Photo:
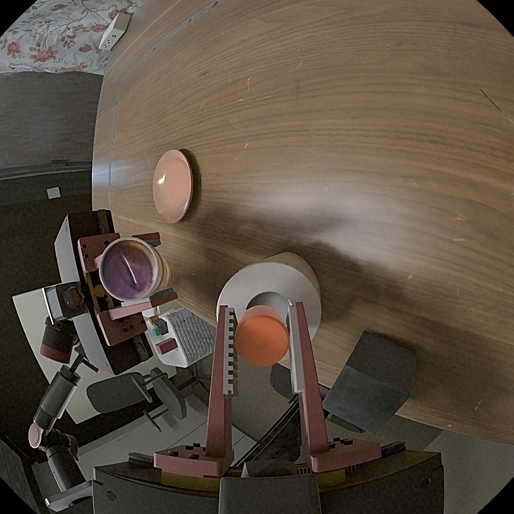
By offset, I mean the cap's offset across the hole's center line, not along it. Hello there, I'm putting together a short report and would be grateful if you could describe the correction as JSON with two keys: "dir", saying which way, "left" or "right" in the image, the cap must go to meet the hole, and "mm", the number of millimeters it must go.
{"dir": "right", "mm": 6.0}

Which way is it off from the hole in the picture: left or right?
Left

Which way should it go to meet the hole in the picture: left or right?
Right

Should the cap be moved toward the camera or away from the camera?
toward the camera

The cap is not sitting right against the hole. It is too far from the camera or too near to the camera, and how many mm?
Too far from the camera, by 2.3 mm.
